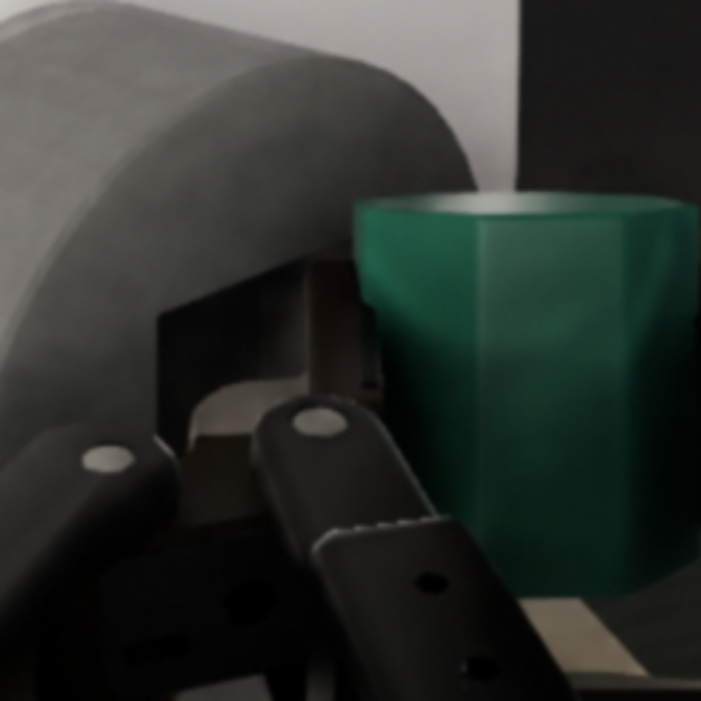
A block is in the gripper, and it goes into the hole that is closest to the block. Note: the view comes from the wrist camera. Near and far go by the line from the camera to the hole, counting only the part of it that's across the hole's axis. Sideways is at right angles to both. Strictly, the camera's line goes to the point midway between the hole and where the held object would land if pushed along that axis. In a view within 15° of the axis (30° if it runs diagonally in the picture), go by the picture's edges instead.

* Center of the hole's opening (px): x=273, y=417
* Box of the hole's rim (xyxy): [154, 226, 381, 625]
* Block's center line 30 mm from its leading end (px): x=606, y=386
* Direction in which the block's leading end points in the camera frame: [-0.69, 0.01, 0.72]
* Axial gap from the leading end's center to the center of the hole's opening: 9.7 mm
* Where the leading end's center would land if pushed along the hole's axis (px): x=335, y=329
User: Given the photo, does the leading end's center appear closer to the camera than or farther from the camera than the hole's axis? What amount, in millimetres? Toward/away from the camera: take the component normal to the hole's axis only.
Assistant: Farther, 4.3 mm
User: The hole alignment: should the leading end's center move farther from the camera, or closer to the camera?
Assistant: Closer
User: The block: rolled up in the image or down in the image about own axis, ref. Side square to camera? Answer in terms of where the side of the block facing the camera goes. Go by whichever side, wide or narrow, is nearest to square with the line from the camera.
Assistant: Down
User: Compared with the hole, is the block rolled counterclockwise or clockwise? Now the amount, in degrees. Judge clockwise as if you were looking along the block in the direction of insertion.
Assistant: Clockwise, 11.6 degrees
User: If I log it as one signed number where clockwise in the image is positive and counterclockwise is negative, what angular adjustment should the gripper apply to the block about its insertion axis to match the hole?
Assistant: -11.6°
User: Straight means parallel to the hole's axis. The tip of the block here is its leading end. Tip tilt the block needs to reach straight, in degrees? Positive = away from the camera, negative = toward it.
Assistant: -6.5°
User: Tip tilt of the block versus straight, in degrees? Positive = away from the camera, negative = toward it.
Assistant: +6.5°
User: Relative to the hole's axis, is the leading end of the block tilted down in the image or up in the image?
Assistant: Down
